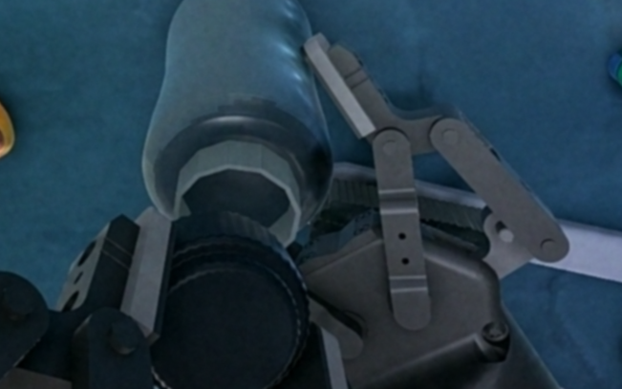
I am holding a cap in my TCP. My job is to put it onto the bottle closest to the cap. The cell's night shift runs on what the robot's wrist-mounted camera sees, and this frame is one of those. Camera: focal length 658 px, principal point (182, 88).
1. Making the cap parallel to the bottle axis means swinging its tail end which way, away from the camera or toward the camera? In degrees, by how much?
Away, 18 degrees
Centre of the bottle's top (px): (235, 217)
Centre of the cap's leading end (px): (210, 291)
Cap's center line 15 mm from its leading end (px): (218, 324)
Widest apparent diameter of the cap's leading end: 173 px
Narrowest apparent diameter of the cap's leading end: 158 px
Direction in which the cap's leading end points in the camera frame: [-0.08, -0.18, 0.98]
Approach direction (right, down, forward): [0.09, -0.47, 0.88]
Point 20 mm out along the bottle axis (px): (233, 268)
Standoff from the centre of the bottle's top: 28.6 mm
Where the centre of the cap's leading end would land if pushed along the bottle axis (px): (215, 215)
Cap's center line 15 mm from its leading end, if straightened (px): (206, 341)
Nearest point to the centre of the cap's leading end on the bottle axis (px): (232, 293)
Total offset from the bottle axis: 5.5 mm
